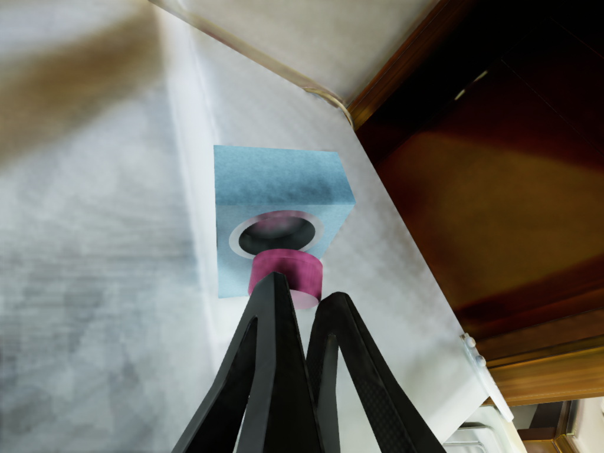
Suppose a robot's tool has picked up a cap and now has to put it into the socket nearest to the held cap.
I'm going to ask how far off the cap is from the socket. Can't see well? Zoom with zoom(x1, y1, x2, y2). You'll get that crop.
zoom(190, 170, 360, 340)
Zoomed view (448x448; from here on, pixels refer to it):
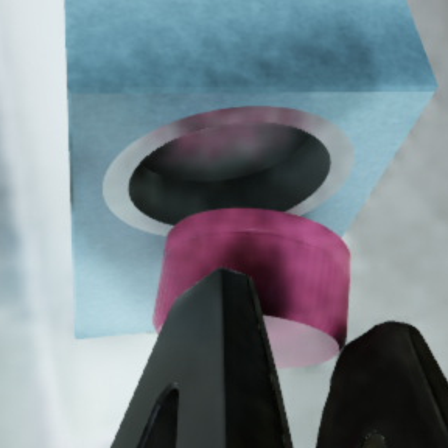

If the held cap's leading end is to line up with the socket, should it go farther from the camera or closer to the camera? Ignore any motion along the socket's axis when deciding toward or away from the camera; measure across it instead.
Closer

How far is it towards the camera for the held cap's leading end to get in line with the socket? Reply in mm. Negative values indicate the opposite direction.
13.6

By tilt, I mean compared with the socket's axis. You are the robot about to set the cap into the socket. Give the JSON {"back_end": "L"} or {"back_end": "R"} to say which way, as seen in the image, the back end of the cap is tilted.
{"back_end": "L"}

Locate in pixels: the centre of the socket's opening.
(231,181)

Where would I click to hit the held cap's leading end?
(258,249)

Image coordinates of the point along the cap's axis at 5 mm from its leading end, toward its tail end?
(255,277)

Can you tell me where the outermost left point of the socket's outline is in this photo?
(130,199)

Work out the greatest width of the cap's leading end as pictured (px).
185

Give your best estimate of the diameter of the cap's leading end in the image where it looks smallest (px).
75

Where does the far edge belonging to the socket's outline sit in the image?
(240,225)

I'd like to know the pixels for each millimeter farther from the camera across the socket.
3.2

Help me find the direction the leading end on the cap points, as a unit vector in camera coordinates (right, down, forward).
[0.07, -0.85, 0.53]

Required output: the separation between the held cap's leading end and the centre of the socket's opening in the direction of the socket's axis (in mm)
6.1

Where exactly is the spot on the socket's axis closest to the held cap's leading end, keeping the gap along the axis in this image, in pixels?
(237,215)

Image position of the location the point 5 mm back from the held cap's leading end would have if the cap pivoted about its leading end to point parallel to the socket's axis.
(263,276)

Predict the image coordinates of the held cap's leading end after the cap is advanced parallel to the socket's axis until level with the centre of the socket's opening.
(252,217)
